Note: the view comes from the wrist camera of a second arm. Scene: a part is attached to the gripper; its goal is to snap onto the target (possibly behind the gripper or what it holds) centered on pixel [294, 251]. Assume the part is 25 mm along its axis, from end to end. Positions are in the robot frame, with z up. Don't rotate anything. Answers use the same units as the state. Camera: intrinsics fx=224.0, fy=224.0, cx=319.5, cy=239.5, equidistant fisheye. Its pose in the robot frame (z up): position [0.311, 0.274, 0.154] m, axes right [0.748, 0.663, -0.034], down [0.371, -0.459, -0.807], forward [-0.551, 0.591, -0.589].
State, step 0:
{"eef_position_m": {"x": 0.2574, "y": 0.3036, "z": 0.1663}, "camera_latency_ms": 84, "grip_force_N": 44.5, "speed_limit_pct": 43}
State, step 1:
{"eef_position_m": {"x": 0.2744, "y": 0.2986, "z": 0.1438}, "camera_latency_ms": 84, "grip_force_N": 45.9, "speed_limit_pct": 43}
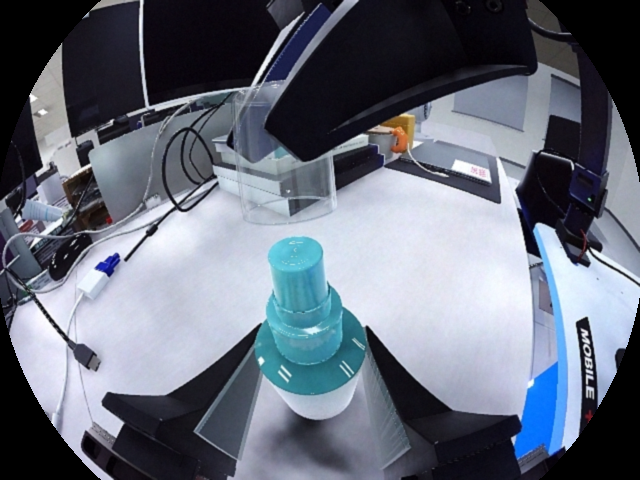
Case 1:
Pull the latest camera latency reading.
84 ms

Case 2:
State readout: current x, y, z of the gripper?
{"x": 0.2744, "y": 0.2986, "z": 0.1438}

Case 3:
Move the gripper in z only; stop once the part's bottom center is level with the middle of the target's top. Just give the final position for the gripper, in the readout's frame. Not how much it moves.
{"x": 0.2744, "y": 0.2986, "z": 0.1308}
